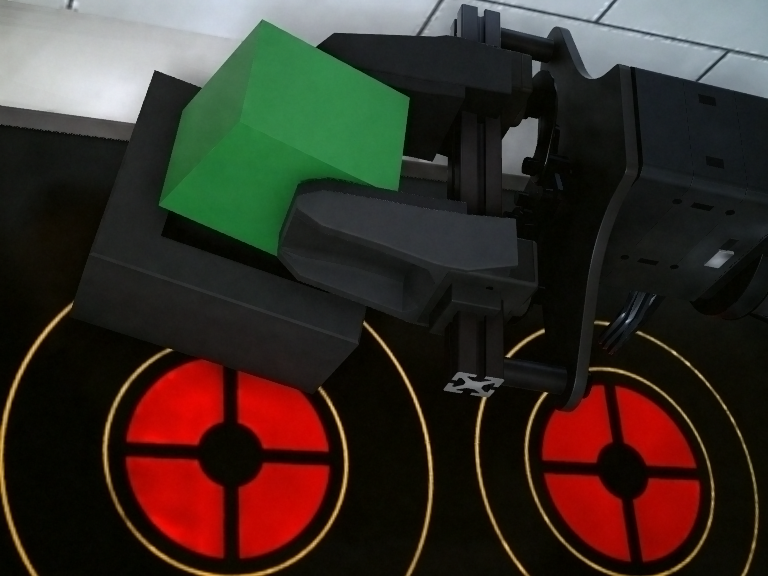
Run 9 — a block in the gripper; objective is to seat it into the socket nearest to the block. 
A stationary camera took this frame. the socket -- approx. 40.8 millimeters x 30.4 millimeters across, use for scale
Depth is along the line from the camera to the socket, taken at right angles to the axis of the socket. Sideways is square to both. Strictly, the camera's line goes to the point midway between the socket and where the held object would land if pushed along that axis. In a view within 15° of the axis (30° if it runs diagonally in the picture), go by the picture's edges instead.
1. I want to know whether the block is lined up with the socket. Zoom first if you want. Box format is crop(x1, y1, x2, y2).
crop(60, 50, 460, 450)
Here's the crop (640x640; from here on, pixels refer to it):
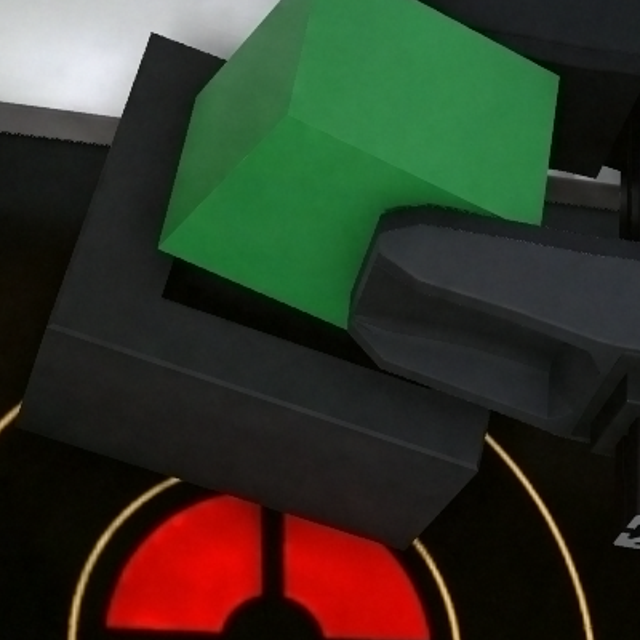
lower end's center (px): [293, 223]
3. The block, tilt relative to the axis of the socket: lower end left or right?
left
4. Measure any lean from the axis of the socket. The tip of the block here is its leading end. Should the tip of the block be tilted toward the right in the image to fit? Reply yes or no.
yes
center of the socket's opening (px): [322, 257]
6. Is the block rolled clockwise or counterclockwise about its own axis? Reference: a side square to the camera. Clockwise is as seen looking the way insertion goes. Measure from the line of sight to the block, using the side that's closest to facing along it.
counterclockwise
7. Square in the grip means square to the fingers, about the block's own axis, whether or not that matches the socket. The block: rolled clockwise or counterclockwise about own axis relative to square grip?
clockwise
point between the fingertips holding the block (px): [375, 165]
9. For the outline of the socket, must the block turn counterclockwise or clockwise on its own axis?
clockwise
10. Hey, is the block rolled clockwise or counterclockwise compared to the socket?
counterclockwise
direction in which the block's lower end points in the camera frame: [-0.56, 0.37, 0.75]
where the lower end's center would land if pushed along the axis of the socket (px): [284, 239]
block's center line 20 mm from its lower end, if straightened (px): [331, 151]
